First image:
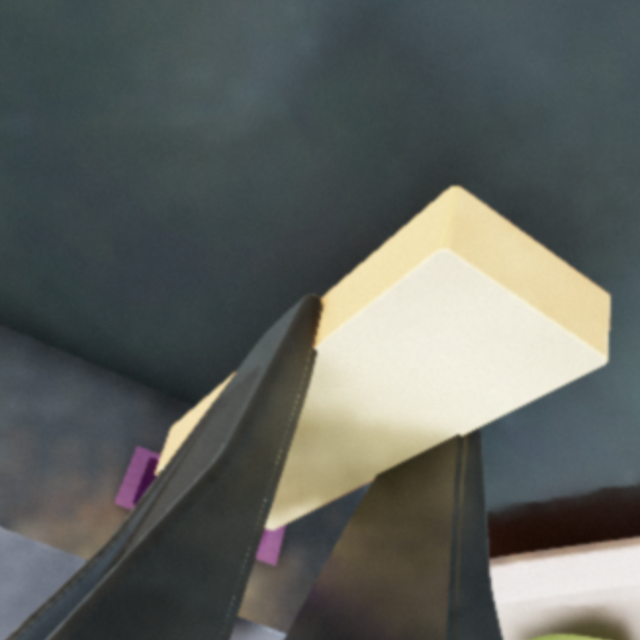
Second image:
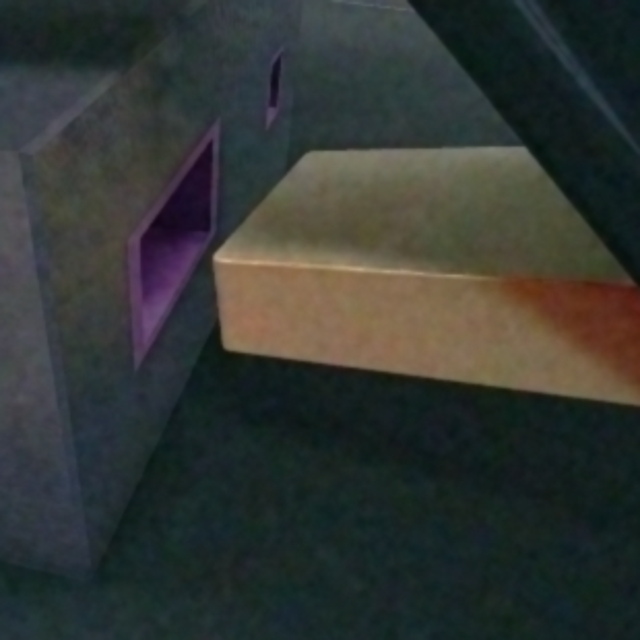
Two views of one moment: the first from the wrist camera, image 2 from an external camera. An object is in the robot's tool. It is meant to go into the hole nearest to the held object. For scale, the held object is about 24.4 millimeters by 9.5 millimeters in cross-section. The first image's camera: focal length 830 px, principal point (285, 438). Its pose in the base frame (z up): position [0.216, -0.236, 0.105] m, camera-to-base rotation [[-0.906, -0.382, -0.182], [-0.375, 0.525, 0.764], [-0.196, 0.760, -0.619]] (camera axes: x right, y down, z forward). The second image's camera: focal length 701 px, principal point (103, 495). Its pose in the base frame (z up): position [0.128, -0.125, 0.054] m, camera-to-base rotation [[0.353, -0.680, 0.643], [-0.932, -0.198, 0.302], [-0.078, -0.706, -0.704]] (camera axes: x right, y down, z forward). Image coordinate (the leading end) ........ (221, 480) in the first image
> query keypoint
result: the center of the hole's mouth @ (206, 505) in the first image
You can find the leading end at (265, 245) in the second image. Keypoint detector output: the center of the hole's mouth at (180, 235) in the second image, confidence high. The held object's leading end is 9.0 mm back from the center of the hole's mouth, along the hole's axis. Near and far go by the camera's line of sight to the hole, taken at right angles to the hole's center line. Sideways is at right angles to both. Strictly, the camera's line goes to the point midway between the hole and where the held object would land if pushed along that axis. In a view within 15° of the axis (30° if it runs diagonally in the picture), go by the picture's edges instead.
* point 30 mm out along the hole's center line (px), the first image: (262, 418)
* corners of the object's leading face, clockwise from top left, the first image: (169, 428), (283, 486), (271, 531), (152, 474)
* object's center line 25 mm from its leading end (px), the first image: (293, 432)
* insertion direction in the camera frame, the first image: [-0.38, 0.53, 0.76]
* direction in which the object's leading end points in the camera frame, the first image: [-0.51, 0.34, 0.79]
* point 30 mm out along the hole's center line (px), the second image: (492, 262)
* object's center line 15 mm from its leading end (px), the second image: (420, 253)
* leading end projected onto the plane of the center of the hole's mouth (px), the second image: (180, 238)
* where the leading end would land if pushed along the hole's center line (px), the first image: (206, 503)
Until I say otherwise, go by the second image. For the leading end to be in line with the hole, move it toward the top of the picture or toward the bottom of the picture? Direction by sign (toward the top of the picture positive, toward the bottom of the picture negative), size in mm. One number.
0.3
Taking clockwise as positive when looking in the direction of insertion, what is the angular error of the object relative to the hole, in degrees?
-1.8°
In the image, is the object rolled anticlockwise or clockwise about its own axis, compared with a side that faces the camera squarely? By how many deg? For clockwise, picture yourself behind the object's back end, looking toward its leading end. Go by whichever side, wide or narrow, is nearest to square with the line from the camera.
27.2° anticlockwise
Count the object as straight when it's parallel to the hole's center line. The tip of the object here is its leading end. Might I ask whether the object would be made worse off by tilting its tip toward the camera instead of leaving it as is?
No
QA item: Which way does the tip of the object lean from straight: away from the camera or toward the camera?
The tip leans 13.3° away from the camera.
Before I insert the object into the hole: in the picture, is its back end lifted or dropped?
Lifted
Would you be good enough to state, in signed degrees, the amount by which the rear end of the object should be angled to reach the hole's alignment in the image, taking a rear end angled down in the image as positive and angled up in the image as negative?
+2.1°
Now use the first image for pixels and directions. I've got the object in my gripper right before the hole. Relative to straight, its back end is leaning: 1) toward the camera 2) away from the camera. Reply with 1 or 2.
1
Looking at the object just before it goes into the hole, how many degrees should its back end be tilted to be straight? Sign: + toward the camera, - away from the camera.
-5.1°
